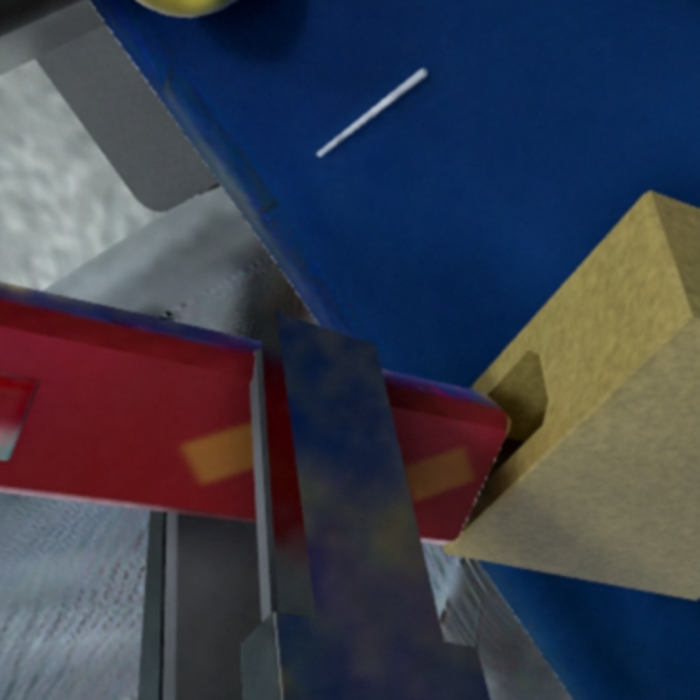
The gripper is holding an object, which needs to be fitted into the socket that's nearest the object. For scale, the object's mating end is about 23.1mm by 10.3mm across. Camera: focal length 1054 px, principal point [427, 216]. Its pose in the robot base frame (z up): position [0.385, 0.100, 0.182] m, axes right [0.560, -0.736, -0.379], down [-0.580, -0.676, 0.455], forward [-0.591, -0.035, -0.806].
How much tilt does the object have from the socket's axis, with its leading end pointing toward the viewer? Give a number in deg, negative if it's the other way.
-11
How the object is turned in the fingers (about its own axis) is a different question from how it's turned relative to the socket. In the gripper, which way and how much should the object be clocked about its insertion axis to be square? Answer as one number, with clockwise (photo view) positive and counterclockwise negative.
25°
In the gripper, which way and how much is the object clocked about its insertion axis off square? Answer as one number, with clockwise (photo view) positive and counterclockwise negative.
-25°
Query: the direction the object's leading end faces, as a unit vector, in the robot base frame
[-0.04, -0.78, -0.62]
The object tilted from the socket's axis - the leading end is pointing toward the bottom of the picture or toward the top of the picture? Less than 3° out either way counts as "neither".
neither
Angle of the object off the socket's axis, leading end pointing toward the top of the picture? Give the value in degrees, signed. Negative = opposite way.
+2
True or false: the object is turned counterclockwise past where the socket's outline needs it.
True
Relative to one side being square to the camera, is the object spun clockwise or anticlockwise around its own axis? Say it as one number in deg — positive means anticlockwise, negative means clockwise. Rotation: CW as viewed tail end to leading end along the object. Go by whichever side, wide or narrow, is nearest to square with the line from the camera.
-25
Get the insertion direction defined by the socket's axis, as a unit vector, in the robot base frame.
[0.10, -0.85, -0.51]
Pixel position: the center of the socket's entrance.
[498, 425]
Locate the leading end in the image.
[474, 470]
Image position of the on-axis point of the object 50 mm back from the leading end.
[176, 417]
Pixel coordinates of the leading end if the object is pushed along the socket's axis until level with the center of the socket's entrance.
[487, 472]
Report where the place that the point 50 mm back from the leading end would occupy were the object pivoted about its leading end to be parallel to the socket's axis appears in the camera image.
[158, 399]
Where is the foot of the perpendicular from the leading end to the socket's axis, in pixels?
[485, 422]
